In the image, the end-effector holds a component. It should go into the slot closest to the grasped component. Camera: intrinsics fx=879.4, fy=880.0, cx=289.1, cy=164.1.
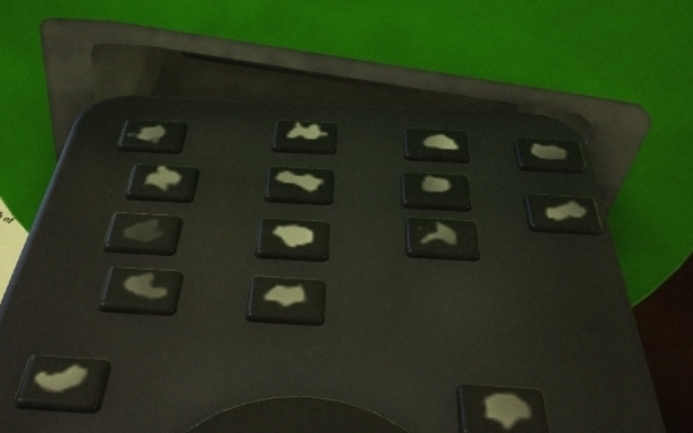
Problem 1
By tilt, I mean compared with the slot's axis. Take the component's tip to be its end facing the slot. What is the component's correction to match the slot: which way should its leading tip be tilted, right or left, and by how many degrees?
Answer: Right, 4 degrees

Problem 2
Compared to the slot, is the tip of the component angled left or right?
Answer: Left.

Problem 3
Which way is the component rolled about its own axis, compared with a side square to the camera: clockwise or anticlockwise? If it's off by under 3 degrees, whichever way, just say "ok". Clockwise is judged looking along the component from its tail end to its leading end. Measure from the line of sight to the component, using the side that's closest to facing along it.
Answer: ok

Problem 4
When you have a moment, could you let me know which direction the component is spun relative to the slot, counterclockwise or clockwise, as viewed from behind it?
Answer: Counterclockwise

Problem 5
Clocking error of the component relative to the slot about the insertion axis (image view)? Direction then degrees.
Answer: CCW 5 deg

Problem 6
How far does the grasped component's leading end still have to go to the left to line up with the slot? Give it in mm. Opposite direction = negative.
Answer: 0

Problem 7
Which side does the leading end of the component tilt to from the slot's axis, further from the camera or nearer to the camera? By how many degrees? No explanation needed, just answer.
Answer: further, 1 degree

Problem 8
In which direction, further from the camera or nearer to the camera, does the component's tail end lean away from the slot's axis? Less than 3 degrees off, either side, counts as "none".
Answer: none

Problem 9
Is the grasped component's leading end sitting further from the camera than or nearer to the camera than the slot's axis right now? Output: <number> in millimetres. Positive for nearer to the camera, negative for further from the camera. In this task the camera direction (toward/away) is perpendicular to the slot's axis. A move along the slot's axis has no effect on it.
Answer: 0
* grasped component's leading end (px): [326, 171]
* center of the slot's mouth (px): [327, 159]
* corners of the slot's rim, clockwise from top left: [89, 36], [598, 116], [534, 266], [102, 194]
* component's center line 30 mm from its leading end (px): [313, 374]
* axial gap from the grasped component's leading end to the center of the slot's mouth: 3 mm
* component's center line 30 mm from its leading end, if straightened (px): [292, 375]
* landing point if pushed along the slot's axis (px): [328, 157]
